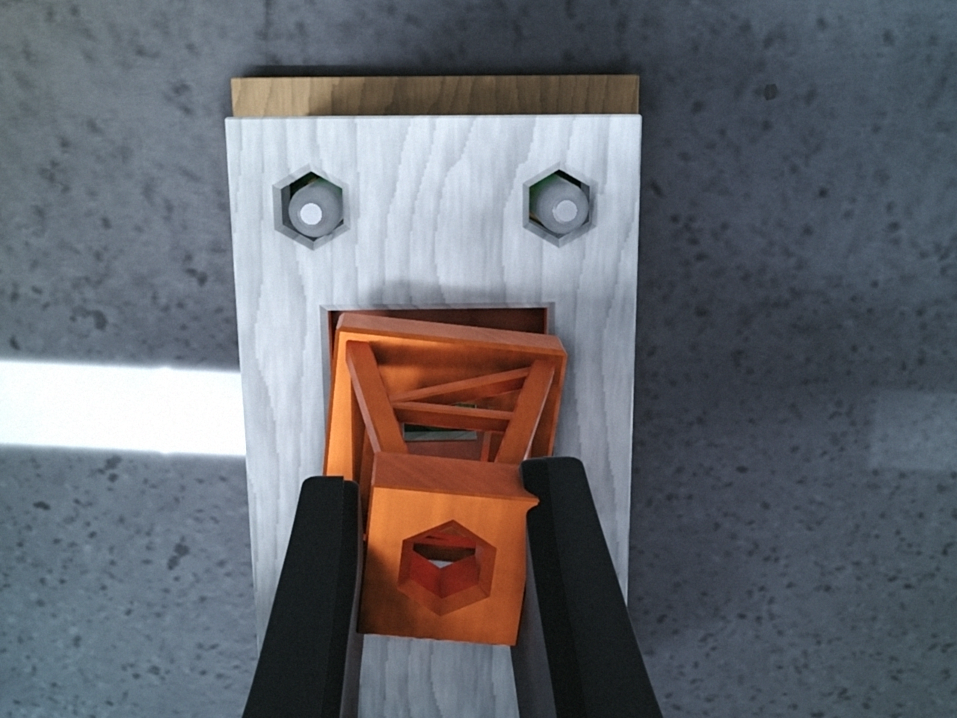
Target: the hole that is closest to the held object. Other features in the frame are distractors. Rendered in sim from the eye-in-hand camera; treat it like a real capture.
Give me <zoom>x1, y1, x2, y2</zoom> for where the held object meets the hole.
<zoom>100, 170, 550, 620</zoom>
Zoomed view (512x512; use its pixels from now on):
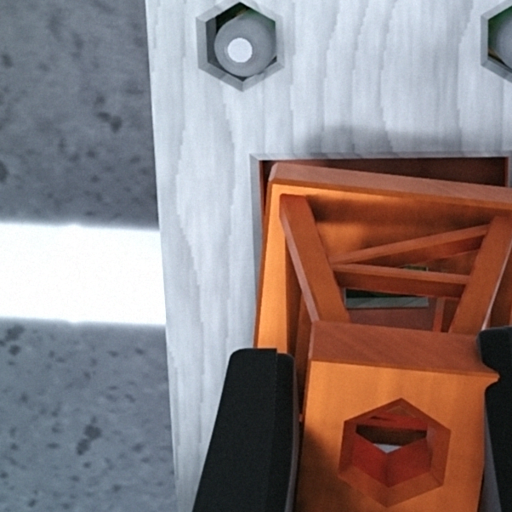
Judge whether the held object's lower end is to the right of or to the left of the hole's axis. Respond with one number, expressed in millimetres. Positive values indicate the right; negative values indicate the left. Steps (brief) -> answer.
Leading end at (384, 291), hole at (386, 280)
Gap along the axis ≈ 4.5 mm
Pushed straight in, it lands at (384, 280)
Its miss has a component of 1.3 px to the left
Scale that way ≈ 7.92 px/mm
Offset = 1.3 / 7.92 = 0.2 mm
So: -0.2
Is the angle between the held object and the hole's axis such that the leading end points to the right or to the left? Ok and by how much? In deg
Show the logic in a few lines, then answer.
Leading end at (384, 291)
30 mm back along its center line: (391, 399)
If it were straight, that would be at (385, 382)
The difference has a component of 5.4 px to the right
At about 10.2 px/mm, that's 5.4 / 10.2 = 0.5 mm
Its back end leans asin(0.5 / 30) = 1° that way, so its leading end points to the left
So: 1 degree left
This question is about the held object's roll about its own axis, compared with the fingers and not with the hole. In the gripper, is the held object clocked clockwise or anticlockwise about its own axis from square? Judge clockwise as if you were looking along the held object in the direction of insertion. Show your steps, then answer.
Across its leading end, its midline runs from (262, 279) to (505, 303)
Square in the fingers, that would run from (261, 293) to (506, 290)
So it's rolled about 7° clockwise
So: clockwise
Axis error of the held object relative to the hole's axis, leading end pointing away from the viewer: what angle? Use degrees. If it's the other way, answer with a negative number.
-3
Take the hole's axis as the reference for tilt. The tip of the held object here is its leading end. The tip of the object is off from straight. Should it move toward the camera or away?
away
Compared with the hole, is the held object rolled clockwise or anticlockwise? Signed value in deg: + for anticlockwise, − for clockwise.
-7
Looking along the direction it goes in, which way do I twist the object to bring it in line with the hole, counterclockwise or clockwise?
Twist it 7° counterclockwise.
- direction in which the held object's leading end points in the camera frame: [-0.06, -0.29, 0.95]
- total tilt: 4 degrees
